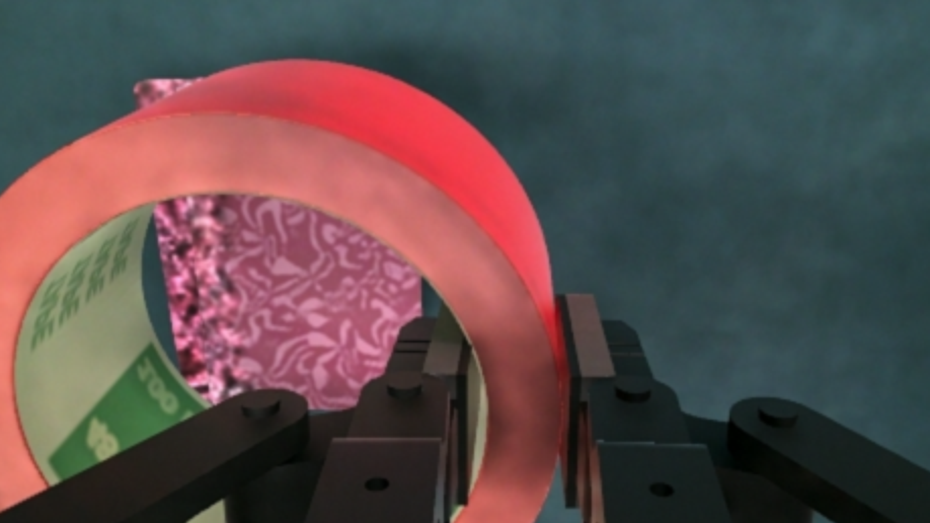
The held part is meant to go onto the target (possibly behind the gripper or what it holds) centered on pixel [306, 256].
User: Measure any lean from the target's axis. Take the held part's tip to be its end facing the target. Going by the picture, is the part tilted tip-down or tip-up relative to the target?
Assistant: tip-up
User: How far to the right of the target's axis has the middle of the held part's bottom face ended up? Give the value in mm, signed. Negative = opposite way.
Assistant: 10
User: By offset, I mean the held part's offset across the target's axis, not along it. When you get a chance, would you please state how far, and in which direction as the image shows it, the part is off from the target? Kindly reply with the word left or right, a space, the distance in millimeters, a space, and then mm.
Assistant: right 10 mm
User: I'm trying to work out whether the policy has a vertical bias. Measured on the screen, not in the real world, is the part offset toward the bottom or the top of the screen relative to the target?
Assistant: Top
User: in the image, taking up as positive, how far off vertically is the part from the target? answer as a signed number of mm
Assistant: +2 mm
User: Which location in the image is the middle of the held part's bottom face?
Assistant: [318, 294]
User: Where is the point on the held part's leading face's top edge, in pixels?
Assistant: [298, 59]
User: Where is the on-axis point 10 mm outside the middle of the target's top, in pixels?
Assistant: [296, 270]
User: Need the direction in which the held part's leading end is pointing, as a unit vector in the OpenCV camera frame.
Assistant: [0.02, -0.35, 0.94]
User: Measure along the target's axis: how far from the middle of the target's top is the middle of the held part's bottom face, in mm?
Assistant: 30 mm
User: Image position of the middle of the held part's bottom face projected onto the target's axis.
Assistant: [271, 302]
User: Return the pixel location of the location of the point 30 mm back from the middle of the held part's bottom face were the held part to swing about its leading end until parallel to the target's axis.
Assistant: [279, 356]
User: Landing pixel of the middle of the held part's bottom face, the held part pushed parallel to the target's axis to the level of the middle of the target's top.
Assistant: [347, 249]
